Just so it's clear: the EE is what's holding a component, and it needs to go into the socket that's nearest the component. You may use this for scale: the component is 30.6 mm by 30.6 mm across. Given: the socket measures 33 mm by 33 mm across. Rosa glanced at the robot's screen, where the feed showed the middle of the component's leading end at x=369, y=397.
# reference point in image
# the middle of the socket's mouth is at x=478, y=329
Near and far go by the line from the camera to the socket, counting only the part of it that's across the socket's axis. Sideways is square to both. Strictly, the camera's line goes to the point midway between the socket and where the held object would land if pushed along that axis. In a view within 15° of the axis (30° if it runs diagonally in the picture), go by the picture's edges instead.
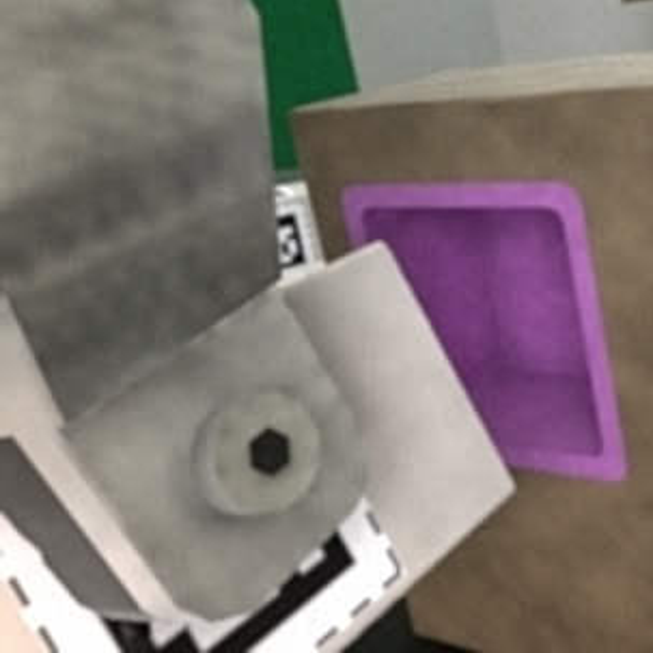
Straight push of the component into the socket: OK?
No. Turn the component 20 degrees clockwise, as seen from its tail end. Then slide it straight in.
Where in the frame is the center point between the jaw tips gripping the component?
x=102, y=566
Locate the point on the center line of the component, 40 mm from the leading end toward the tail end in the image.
x=6, y=632
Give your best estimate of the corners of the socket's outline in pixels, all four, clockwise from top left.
x=358, y=206, x=561, y=206, x=606, y=460, x=411, y=431
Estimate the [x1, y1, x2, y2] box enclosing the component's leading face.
[233, 237, 521, 531]
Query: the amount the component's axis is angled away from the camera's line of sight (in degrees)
54 degrees
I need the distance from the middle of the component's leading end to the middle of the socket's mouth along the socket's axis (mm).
19.2 mm
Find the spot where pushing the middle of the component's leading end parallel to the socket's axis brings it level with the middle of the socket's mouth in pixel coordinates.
x=478, y=331
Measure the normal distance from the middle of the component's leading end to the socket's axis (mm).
0.3 mm
